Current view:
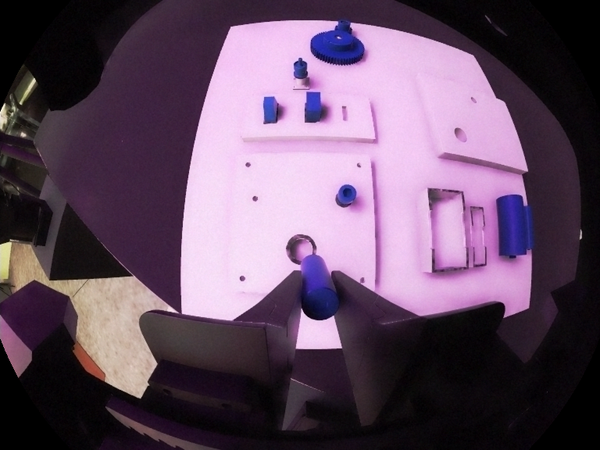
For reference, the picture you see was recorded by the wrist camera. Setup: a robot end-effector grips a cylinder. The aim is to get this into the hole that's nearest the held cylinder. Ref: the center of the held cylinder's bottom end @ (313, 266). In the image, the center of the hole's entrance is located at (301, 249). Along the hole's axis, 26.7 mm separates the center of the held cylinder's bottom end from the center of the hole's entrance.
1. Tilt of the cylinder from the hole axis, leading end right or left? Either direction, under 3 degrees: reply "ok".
ok

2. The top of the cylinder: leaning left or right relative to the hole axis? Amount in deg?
2 degrees right

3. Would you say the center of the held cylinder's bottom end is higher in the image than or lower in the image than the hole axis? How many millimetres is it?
11.1 mm lower

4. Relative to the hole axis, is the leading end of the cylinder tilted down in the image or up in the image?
Up

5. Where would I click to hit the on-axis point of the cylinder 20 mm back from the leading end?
(315, 278)

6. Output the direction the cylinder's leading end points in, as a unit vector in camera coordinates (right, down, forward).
[-0.01, -0.13, 0.99]

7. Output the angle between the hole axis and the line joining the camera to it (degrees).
2

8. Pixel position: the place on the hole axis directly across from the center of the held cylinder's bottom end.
(300, 248)

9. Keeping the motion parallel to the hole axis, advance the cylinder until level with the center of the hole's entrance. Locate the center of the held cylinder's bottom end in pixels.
(311, 264)

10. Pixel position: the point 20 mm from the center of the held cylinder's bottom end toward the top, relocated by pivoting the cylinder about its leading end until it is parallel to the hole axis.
(314, 268)
